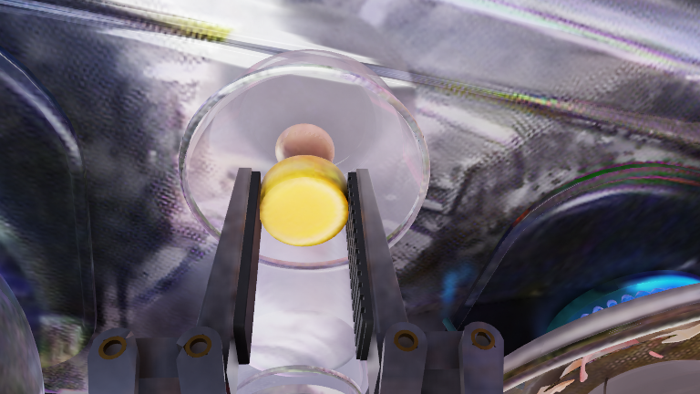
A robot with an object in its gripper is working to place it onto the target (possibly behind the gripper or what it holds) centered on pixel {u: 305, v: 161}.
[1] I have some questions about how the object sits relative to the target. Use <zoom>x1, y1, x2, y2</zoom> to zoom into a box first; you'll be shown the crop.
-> <zoom>240, 120, 360, 240</zoom>
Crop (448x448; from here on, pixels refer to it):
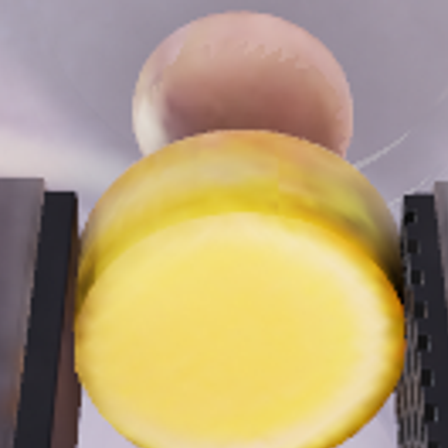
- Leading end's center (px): (241, 261)
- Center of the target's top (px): (244, 154)
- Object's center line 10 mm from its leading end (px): (239, 322)
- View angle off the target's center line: 34°
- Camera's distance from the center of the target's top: 20.1 cm
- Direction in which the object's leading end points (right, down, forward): [-0.06, -0.58, 0.81]
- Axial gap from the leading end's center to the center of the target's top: 19.4 mm
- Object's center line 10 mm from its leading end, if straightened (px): (238, 326)
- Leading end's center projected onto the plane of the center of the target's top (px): (244, 151)

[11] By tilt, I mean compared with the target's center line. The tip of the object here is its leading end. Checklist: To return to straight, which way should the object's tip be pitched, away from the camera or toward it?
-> The tip should be pitched 3° toward the camera.

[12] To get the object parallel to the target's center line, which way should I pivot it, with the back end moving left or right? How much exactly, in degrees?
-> 0°

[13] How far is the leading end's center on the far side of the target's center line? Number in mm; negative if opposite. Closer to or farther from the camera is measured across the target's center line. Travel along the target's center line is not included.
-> -0.3
